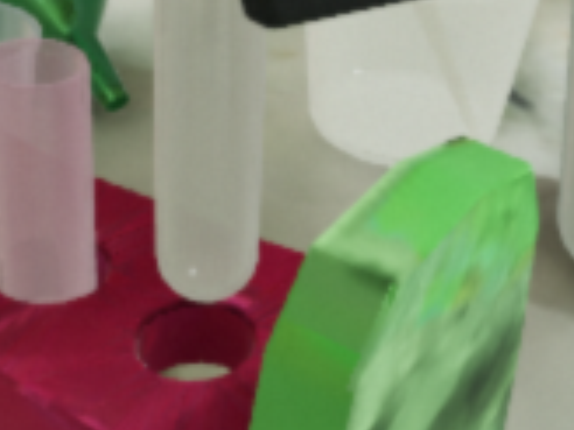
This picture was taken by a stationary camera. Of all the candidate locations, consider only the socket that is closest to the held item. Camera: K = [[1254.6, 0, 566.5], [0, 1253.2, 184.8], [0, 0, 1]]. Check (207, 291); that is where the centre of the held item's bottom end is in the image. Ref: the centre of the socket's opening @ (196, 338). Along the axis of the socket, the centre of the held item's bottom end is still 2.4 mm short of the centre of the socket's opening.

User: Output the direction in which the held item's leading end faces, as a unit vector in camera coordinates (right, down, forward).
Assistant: [-0.17, 0.83, 0.54]
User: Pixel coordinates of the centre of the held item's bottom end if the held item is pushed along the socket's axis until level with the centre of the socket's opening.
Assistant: (206, 307)
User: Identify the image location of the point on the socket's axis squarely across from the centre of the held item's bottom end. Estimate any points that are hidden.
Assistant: (196, 322)
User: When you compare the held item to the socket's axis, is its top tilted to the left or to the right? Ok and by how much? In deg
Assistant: Left, 1°
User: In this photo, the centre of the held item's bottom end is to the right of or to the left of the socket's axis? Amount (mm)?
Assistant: Right, 1 mm
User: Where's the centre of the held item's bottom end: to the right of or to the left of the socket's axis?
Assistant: Right
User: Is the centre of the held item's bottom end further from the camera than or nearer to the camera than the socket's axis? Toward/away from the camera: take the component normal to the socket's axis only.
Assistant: Further
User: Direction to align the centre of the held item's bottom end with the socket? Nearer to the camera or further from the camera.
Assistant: Nearer
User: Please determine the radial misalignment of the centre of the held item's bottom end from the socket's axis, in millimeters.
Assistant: 6 mm
